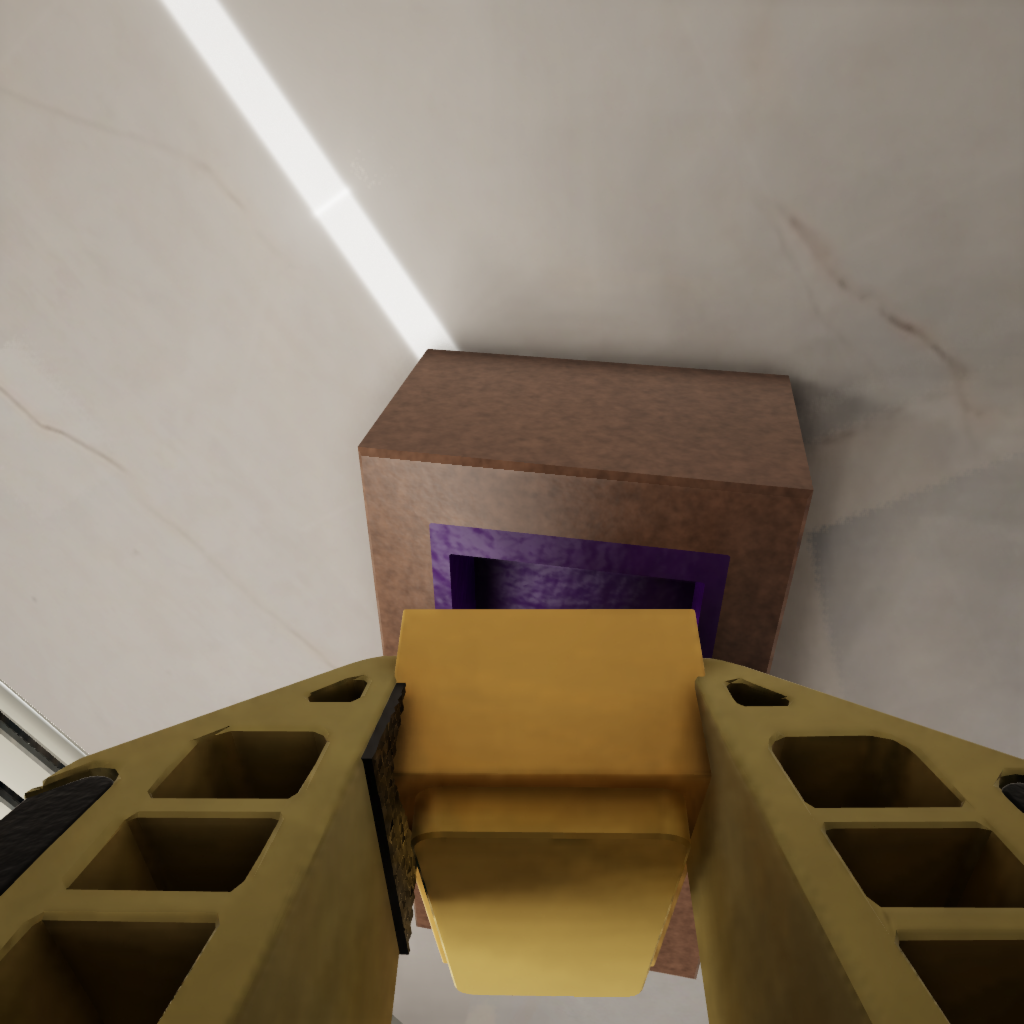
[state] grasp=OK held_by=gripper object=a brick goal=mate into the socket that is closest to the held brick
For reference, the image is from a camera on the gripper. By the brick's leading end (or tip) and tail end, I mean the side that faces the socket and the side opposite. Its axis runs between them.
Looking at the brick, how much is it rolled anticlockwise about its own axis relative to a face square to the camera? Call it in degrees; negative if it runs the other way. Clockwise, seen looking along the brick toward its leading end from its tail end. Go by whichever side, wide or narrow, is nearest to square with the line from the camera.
0
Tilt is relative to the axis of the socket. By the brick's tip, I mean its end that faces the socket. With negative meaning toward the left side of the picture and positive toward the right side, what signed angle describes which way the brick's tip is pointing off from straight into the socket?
-11°
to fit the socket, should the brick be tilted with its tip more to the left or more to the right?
right
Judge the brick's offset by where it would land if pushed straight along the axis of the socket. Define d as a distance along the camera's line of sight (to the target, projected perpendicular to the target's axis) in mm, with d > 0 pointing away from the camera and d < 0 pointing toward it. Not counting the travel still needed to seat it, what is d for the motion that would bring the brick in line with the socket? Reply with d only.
14.4
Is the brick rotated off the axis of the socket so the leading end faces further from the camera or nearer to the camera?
nearer
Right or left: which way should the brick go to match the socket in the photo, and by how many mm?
Right, 2.3 mm
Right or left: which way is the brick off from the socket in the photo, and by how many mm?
Left, 2.3 mm
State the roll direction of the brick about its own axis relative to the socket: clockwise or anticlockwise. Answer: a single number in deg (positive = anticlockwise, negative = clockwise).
0
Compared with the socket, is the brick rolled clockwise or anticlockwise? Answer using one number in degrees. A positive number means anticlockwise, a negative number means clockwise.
0
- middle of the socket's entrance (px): (565, 733)
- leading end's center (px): (547, 746)
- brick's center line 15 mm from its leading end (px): (548, 858)
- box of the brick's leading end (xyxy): [402, 607, 695, 838]
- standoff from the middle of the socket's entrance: 15.3 mm
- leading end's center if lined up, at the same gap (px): (551, 813)
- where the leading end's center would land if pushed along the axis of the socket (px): (562, 668)
